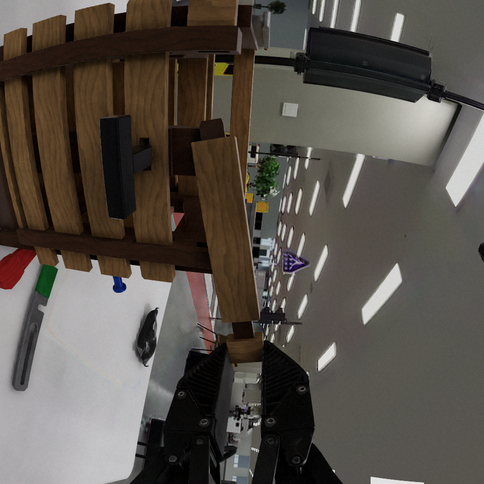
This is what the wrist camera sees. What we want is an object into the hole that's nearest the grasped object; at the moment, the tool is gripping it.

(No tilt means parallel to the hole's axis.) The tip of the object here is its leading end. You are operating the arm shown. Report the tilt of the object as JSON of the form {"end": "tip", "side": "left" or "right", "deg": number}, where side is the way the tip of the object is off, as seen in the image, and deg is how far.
{"end": "tip", "side": "left", "deg": 9}

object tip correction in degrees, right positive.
9

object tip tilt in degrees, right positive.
-9

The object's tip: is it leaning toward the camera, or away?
away
